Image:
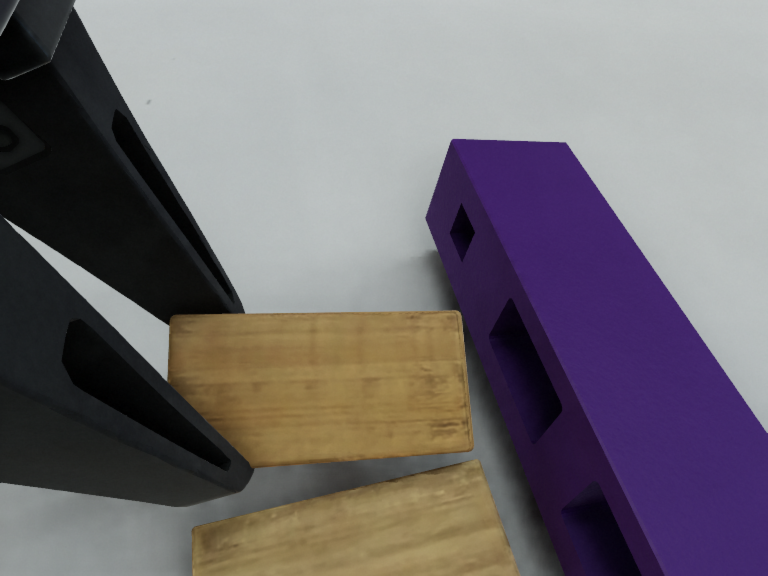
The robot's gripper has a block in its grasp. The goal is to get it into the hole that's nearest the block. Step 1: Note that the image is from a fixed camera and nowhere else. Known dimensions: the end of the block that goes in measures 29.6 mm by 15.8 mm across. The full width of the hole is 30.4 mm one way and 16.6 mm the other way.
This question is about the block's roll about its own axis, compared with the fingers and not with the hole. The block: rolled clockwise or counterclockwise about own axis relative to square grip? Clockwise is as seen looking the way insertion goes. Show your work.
Across its leading end, its midline runs from (450, 316) to (463, 452)
Square in the fingers, that would run from (442, 328) to (473, 445)
So it's rolled about 25° clockwise
Answer: clockwise
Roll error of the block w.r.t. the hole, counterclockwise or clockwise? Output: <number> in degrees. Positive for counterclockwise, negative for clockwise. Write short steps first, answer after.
Across its leading end, its midline runs from (450, 316) to (463, 452)
Matched to the hole, that would run from (442, 328) to (473, 445)
So it's rolled about 25° clockwise
Answer: -25
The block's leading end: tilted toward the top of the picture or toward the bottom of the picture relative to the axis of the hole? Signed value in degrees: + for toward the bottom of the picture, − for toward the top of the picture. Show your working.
Leading end at (456, 382)
50 mm back along its center line: (221, 392)
If it were straight, that would be at (221, 406)
The difference has a component of 14.0 px toward the top of the picture
At about 5.12 px/mm, that's 14.0 / 5.12 = 2.7 mm
Its tail end leans asin(2.7 / 50) = 3° that way, so its leading end points toward the bottom of the picture
Answer: 3
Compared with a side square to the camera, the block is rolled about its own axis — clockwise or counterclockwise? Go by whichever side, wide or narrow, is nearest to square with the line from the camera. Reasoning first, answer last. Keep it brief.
Across its leading end, its midline runs from (450, 316) to (463, 452)
Square to the camera, that would run from (452, 315) to (461, 451)
So it's rolled about 5° counterclockwise
Answer: counterclockwise
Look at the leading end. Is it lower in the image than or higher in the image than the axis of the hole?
lower
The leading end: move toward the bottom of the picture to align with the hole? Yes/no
no
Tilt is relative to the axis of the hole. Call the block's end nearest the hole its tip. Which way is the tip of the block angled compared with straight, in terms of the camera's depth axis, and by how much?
Toward the camera, 4°
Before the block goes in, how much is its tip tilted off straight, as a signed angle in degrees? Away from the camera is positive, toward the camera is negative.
-4°
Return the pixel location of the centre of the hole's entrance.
(521, 369)
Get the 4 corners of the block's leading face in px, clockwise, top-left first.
(440, 323), (462, 309), (476, 452), (451, 451)
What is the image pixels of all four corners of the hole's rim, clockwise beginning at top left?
(510, 295), (564, 409), (532, 446), (487, 337)
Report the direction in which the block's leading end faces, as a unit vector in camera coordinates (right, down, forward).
[0.97, 0.00, 0.22]
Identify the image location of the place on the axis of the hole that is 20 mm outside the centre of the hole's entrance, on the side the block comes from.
(441, 377)
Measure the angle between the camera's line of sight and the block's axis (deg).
70
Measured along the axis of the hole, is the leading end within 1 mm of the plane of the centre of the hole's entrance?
no
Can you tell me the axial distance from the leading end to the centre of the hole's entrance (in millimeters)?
16.7
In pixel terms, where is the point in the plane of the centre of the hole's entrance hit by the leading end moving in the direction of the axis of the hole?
(523, 375)
